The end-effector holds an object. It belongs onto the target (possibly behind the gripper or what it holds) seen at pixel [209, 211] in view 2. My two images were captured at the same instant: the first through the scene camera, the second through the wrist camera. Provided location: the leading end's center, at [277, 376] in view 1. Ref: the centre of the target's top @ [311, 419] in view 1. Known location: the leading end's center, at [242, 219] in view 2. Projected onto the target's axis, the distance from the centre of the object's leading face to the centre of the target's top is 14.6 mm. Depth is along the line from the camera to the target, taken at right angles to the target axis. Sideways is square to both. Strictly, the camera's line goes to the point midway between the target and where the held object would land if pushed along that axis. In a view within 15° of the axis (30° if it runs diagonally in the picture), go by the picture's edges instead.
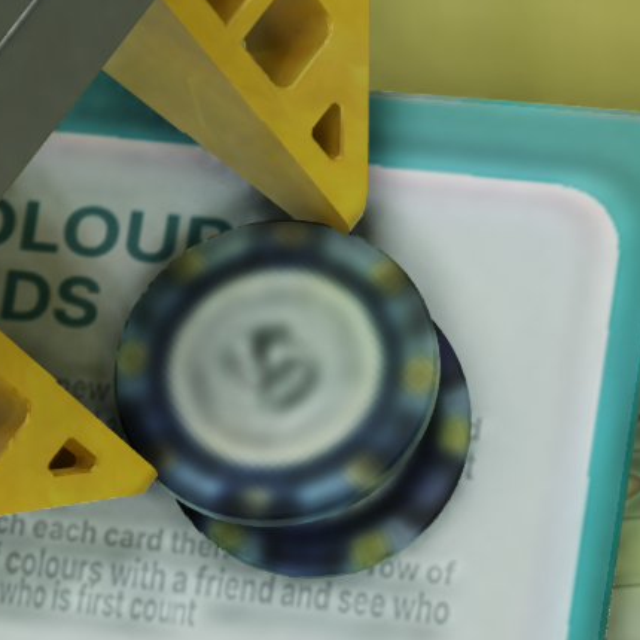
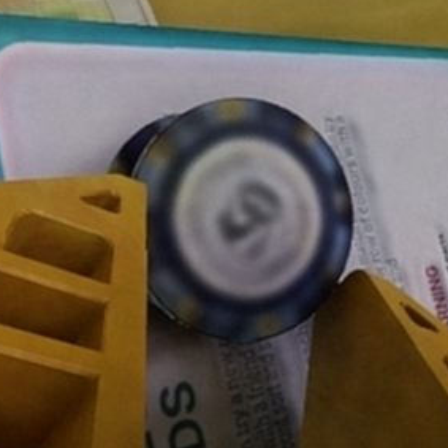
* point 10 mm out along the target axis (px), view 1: [311, 405]
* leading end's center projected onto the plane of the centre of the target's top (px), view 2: [203, 236]
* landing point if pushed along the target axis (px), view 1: [279, 397]
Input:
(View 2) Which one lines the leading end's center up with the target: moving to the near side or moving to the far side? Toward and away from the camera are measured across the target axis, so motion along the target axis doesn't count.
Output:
far side
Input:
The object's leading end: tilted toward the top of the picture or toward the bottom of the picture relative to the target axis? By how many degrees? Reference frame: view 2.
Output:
up, 6°
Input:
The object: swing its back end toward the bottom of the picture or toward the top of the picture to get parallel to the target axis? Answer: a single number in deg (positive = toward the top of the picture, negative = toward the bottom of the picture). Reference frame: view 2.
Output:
6
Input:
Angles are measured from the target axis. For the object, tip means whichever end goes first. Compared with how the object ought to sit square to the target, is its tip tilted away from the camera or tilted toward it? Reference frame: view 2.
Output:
Away from the camera
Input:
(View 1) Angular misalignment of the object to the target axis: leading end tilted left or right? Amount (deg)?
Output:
right, 8°
